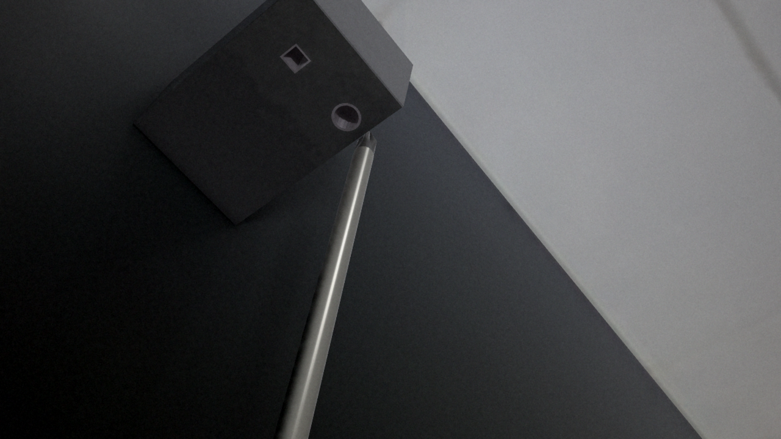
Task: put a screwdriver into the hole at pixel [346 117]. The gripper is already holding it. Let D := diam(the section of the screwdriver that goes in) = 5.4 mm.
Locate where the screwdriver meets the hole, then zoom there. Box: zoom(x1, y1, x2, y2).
zoom(300, 60, 430, 190)
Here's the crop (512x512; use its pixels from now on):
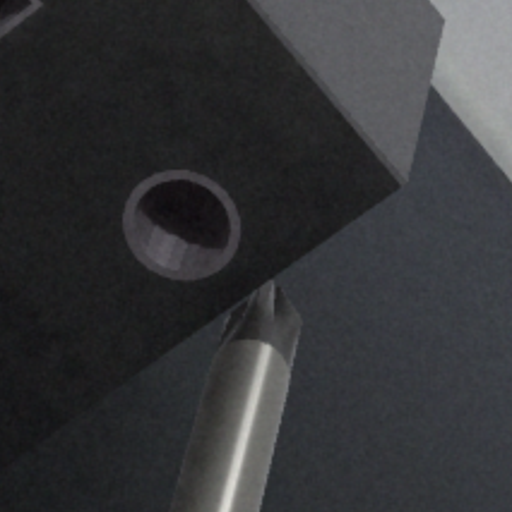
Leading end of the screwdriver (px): (272, 288)
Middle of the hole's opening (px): (181, 225)
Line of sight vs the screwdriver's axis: 27 deg
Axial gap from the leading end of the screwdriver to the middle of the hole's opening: 10.7 mm
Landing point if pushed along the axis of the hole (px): (290, 227)
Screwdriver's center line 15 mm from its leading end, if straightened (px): (242, 383)

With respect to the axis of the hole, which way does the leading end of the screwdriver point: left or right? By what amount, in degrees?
1 deg left

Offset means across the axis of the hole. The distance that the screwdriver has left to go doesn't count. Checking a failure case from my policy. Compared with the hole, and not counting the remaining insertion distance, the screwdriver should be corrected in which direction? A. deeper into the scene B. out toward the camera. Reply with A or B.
A

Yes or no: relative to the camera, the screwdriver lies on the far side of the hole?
No

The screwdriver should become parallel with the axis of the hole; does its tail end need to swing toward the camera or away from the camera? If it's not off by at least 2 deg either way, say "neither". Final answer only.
neither

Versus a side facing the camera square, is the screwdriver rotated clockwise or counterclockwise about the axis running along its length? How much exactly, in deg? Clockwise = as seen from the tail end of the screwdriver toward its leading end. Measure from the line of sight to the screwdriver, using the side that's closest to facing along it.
29 deg clockwise
